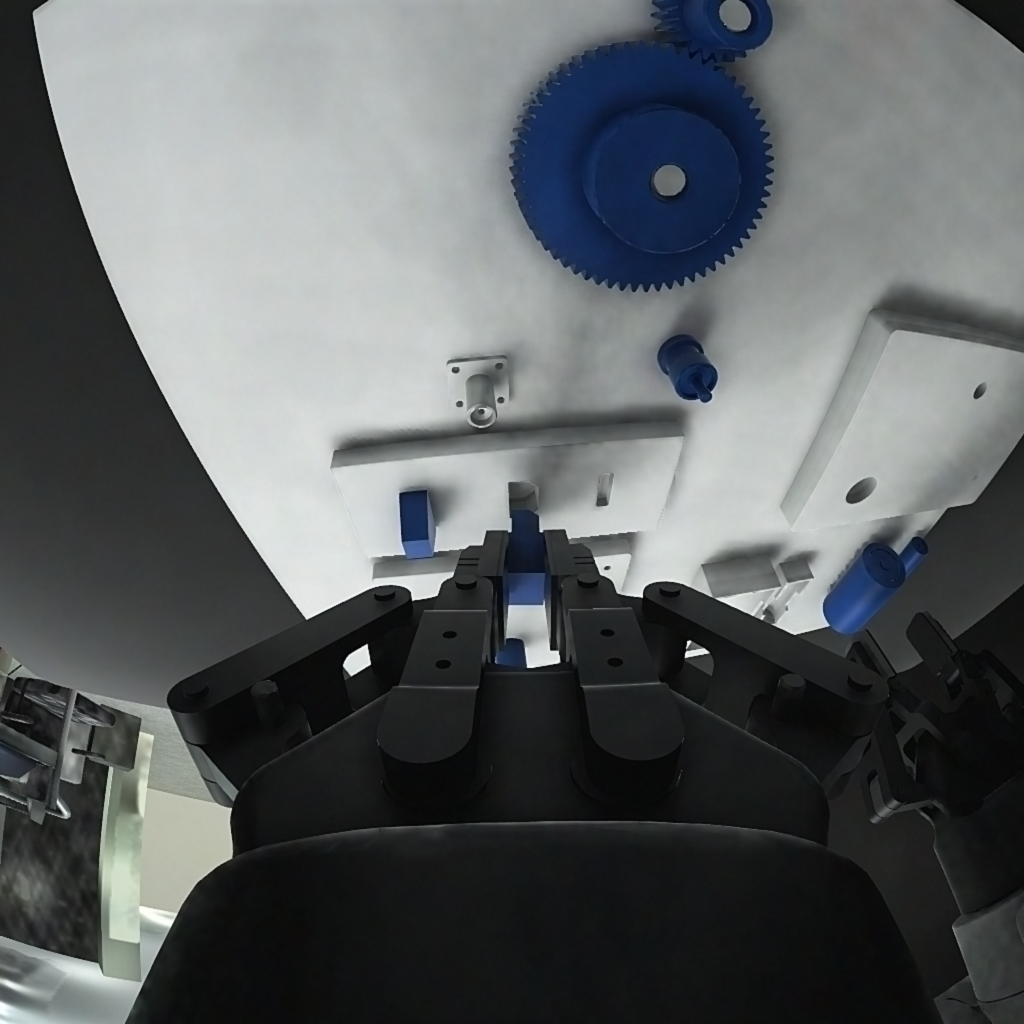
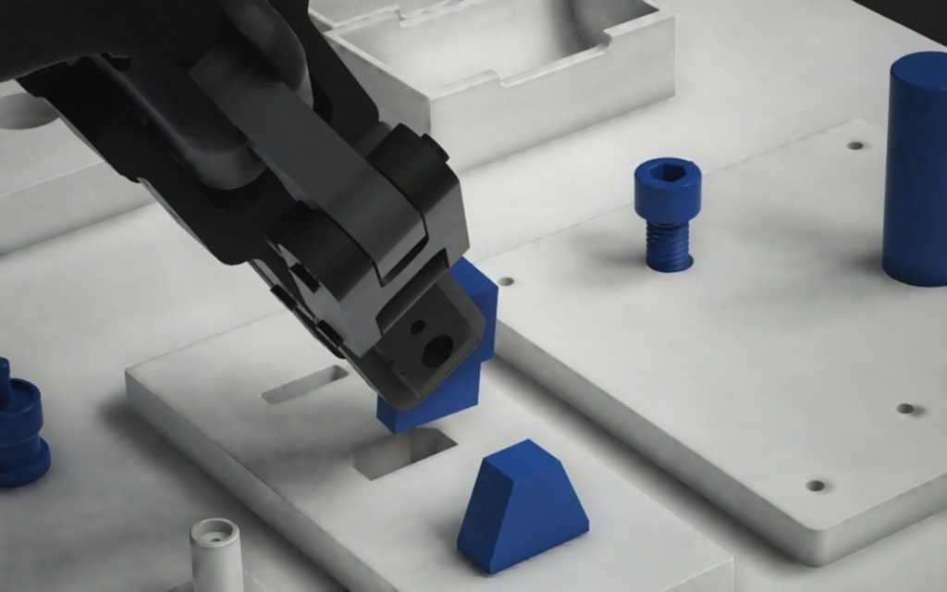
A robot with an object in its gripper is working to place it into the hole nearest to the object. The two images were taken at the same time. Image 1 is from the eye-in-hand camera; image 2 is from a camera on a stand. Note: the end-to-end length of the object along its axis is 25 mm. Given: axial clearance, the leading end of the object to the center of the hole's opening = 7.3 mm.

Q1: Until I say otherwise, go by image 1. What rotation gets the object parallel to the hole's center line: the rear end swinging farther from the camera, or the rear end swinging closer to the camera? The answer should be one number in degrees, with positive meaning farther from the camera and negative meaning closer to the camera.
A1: -1

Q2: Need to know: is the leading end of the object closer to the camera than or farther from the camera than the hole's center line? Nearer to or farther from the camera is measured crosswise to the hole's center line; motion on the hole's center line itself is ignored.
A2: Farther

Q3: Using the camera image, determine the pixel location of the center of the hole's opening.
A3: [523, 500]

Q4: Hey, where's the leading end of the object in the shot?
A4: [525, 525]

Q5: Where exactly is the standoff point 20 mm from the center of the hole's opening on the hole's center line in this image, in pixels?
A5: [531, 546]

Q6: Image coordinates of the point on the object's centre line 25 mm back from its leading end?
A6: [526, 589]

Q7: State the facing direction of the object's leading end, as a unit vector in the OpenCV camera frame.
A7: [0.00, -0.79, 0.62]

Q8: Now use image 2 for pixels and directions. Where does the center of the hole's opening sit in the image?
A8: [398, 449]

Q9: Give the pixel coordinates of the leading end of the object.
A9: [422, 406]

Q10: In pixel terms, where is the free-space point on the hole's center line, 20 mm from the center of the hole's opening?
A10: [394, 352]

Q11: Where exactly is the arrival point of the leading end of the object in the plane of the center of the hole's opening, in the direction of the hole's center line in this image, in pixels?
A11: [423, 440]

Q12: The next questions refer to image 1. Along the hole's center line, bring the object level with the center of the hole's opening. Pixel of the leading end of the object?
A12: [522, 509]
